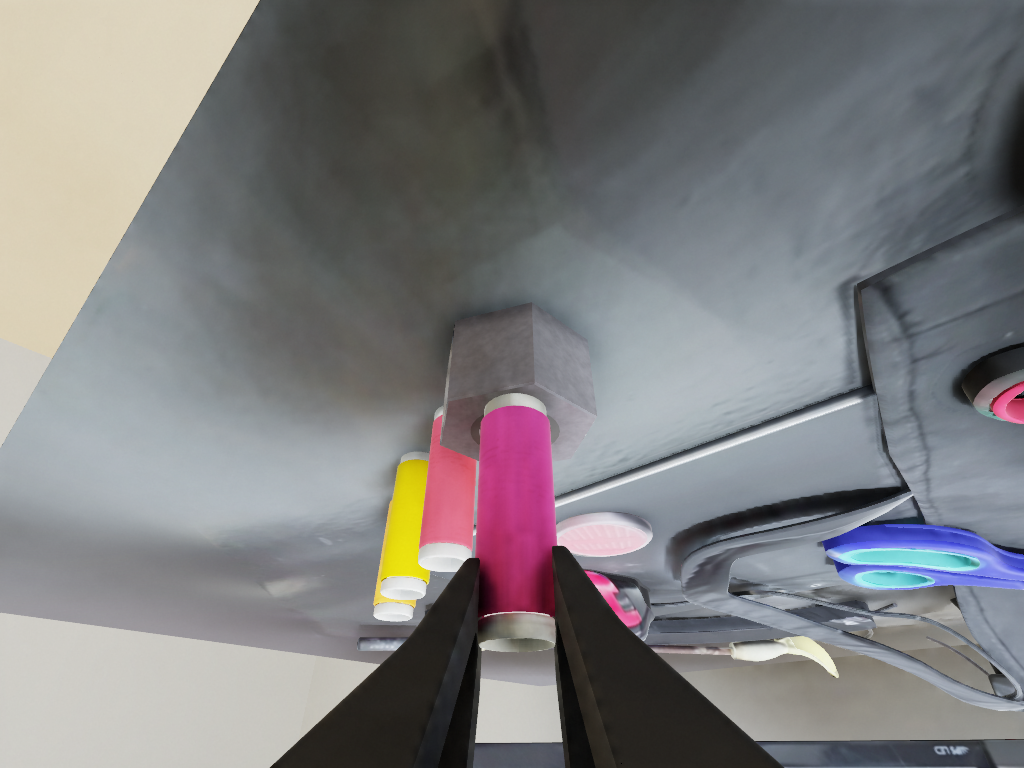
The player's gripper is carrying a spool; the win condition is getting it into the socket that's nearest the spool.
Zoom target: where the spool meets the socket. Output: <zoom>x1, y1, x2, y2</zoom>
<zoom>290, 290, 700, 700</zoom>
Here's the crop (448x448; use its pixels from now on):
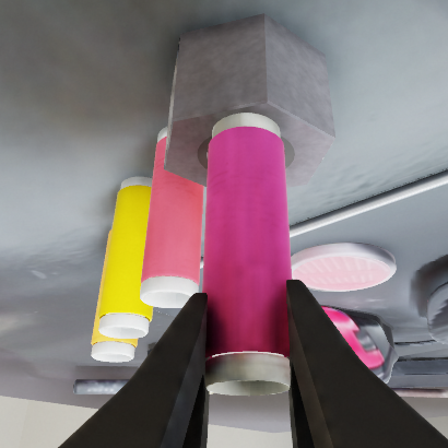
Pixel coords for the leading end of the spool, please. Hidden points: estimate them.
(246,131)
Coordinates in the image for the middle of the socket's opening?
(245,155)
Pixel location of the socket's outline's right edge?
(285,155)
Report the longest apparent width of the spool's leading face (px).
68 px
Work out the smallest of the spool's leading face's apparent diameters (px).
38 px
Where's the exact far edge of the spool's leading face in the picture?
(246,150)
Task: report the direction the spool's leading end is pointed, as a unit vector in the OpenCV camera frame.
[0.00, -0.79, 0.61]
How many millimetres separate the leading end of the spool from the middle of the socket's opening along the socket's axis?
0.9 mm
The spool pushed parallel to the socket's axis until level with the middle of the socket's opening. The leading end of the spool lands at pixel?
(246,128)
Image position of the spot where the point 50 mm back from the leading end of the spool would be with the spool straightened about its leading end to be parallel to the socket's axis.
(247,346)
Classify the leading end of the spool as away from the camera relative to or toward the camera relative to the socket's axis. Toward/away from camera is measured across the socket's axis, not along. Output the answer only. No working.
toward
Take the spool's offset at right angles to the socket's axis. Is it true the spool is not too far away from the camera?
Yes
